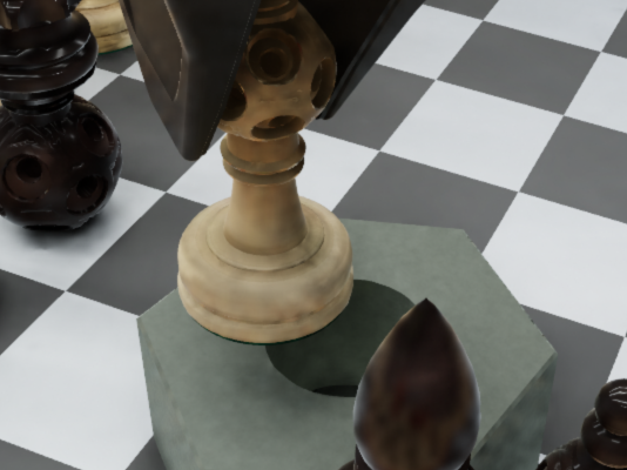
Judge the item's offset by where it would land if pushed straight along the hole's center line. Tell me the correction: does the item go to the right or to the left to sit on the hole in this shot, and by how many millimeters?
To the right, 13.7 millimeters
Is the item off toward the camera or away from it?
toward
